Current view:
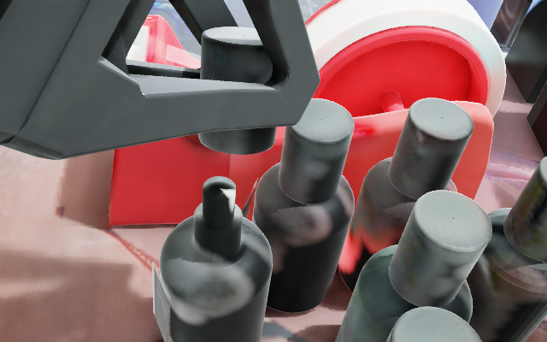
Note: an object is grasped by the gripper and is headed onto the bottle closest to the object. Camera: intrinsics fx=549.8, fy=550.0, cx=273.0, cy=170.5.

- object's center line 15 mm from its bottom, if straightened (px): (239, 95)
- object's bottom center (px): (236, 139)
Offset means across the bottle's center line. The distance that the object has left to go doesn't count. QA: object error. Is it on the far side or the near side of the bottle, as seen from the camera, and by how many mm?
Far side, 9.3 mm
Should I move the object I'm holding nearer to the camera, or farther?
I should move it nearer.
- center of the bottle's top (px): (219, 188)
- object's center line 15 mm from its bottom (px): (240, 86)
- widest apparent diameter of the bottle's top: 34 px
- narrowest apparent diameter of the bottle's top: 25 px
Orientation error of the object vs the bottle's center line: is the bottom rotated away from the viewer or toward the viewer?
toward
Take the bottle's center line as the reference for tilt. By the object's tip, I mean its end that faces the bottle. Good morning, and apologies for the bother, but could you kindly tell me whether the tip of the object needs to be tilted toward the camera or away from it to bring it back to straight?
Away
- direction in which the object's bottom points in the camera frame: [-0.09, 0.90, 0.44]
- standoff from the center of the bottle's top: 0.96 cm
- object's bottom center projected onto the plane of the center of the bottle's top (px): (235, 164)
